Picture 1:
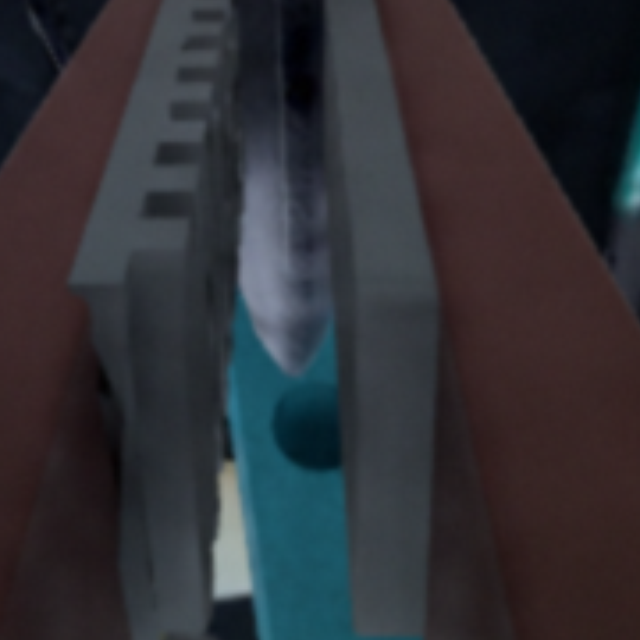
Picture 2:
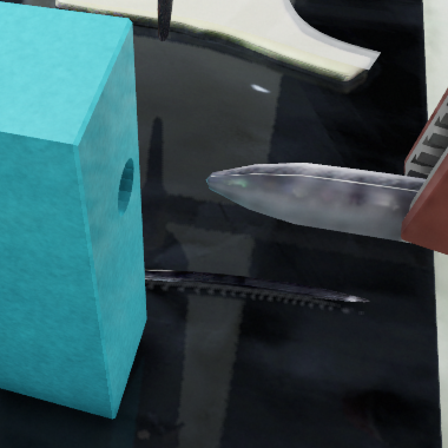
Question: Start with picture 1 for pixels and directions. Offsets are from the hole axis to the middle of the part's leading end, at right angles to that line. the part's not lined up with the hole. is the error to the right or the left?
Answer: to the left
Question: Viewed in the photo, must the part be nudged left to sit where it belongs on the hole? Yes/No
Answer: No
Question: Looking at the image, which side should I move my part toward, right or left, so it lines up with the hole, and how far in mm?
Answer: Right, 2.4 mm
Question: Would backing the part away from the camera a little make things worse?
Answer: No
